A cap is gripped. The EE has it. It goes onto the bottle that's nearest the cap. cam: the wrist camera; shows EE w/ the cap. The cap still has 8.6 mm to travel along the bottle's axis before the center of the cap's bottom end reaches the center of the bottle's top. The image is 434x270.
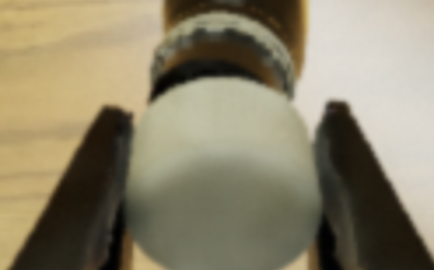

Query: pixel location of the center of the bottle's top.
(211, 119)
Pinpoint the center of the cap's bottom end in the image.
(220, 152)
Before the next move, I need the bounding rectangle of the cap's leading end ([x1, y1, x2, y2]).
[133, 76, 310, 215]
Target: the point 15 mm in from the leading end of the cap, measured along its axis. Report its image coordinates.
(221, 218)
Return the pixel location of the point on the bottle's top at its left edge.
(146, 103)
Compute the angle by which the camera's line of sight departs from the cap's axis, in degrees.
39°
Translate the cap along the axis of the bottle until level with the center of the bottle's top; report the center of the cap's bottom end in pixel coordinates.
(227, 122)
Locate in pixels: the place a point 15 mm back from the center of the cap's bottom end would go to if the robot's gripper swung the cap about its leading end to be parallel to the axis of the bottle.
(206, 216)
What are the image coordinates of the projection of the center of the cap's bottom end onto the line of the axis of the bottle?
(203, 148)
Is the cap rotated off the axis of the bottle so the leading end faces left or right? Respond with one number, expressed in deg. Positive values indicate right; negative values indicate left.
-8
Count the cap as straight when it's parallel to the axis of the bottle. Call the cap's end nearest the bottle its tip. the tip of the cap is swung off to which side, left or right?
left
